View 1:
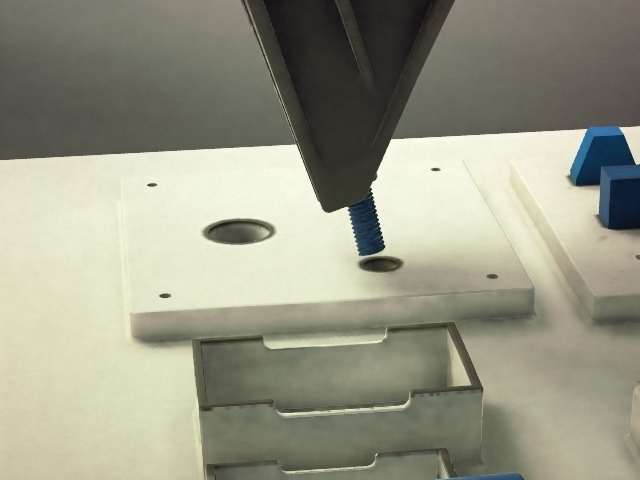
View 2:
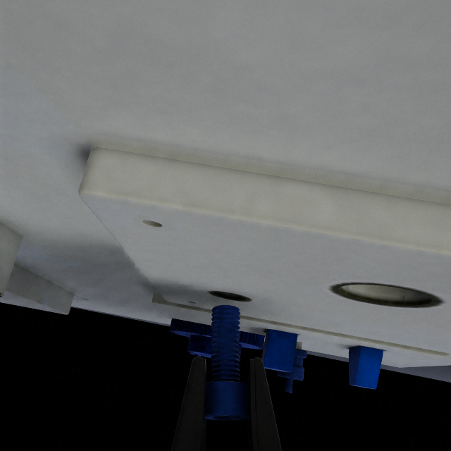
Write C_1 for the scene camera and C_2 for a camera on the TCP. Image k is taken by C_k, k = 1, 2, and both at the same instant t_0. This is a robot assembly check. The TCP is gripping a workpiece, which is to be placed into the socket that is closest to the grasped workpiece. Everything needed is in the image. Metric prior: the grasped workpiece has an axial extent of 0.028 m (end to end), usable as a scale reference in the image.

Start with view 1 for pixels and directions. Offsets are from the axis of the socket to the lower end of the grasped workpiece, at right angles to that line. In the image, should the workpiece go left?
No
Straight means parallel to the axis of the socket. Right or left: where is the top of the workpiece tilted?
left
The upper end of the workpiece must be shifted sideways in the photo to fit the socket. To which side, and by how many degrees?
Right, 12.0°
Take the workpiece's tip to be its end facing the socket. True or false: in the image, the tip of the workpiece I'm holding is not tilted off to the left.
True
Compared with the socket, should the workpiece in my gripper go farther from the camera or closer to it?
It should go farther from the camera.
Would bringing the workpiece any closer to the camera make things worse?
Yes
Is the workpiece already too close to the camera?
Yes
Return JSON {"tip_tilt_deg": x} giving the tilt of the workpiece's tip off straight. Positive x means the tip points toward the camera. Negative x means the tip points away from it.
{"tip_tilt_deg": 9.1}
